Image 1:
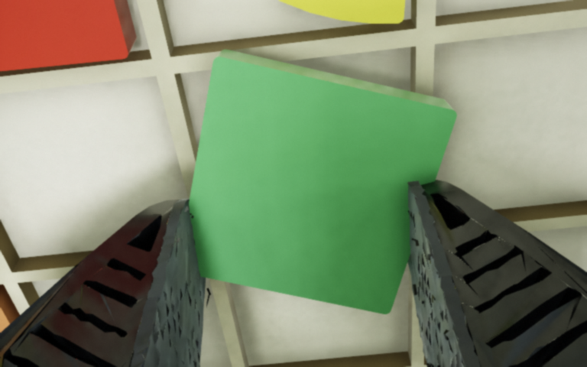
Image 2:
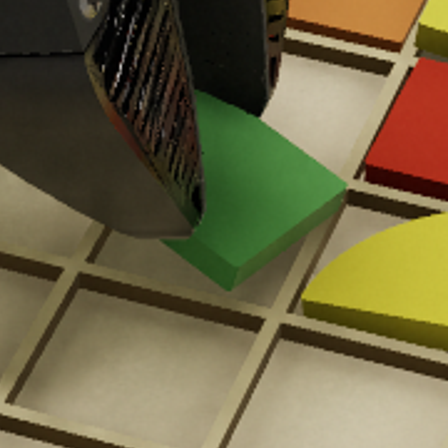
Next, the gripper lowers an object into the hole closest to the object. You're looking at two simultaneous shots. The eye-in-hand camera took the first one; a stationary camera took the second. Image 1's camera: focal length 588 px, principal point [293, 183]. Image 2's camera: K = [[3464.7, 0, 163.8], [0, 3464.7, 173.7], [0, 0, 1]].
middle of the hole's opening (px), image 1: [305, 160]
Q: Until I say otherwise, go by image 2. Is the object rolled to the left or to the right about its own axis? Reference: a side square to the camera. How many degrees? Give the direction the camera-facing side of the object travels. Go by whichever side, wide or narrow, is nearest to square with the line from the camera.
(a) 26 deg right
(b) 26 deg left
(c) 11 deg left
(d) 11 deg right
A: b
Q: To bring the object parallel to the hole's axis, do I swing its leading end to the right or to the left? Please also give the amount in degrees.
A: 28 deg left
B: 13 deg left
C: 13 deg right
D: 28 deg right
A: C
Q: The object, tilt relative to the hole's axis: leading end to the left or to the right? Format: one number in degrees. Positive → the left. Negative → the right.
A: 13
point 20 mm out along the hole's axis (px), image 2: [212, 114]
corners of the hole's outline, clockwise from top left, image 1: [172, 72], [417, 45], [414, 233], [216, 252]
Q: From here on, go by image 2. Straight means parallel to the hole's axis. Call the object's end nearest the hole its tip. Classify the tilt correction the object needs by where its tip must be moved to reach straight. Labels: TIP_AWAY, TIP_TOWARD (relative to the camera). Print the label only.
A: TIP_TOWARD
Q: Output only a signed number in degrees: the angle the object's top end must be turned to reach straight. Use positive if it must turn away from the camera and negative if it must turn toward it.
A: 3
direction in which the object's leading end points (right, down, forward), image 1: [0.02, -0.37, 0.93]
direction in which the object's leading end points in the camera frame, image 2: [-0.23, 0.70, 0.67]
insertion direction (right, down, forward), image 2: [0.00, 0.76, 0.65]
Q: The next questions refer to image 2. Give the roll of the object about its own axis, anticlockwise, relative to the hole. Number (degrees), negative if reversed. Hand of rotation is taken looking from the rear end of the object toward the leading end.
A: -19
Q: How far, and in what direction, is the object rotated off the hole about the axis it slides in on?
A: 19 degrees clockwise
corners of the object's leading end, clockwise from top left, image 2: [85, 183], [200, 105], [340, 208], [228, 292]
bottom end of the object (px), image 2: [214, 196]
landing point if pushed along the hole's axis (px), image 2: [213, 225]
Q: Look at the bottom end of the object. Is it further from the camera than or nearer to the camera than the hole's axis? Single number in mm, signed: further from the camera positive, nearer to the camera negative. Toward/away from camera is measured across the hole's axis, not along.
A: -0.5
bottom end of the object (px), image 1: [309, 180]
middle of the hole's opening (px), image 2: [210, 222]
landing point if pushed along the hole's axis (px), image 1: [307, 156]
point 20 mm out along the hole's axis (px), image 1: [313, 267]
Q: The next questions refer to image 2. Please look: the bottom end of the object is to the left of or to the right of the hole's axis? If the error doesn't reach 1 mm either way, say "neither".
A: neither
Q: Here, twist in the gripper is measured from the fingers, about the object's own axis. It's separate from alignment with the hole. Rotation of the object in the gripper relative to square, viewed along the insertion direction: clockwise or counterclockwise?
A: Clockwise
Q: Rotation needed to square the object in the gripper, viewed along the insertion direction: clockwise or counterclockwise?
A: Counterclockwise
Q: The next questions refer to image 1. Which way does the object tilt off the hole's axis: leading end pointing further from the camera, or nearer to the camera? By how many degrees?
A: further, 13 deg
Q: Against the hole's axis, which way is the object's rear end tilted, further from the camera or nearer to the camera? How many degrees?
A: nearer, 13 deg
